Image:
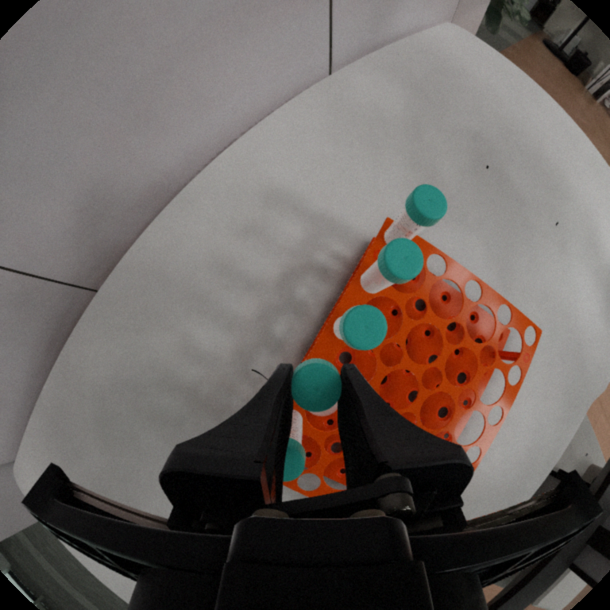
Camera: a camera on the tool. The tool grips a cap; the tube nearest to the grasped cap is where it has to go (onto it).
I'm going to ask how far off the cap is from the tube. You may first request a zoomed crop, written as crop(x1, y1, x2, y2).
crop(230, 330, 370, 470)
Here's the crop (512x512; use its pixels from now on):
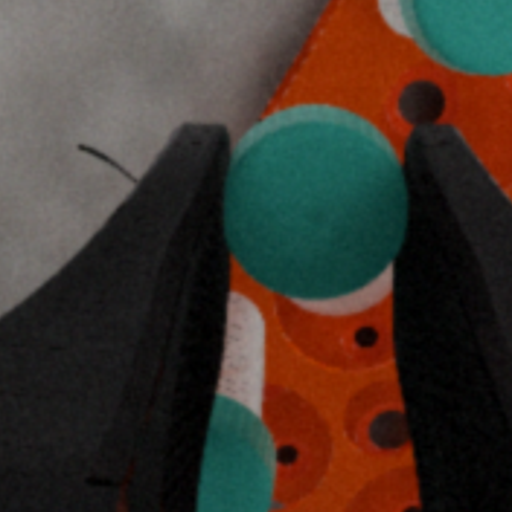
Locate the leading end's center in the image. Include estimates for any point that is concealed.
(313, 192)
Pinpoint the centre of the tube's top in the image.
(337, 250)
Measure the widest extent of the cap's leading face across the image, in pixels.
183
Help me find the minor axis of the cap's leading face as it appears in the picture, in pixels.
173
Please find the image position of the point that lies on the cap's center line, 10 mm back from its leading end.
(315, 213)
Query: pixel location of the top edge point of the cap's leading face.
(314, 103)
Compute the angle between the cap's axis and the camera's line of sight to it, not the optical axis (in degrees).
13
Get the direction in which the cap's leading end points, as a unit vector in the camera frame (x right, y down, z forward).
[0.02, 0.05, 1.00]
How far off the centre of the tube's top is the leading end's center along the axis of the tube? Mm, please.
Hard to tell from nearly end-on: probably 0 to 6 mm. A side view would help.
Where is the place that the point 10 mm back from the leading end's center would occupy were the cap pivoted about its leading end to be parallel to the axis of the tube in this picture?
(316, 210)
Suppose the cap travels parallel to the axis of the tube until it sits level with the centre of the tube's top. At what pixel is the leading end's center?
(312, 188)
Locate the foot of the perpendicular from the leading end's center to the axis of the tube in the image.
(338, 256)
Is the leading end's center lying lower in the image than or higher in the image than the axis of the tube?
higher
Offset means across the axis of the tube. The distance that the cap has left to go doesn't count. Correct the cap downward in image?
Yes
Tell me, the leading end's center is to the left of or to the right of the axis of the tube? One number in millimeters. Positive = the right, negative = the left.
-3.0
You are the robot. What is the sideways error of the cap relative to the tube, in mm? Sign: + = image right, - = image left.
-3.0 mm
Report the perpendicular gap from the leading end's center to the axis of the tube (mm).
8.4
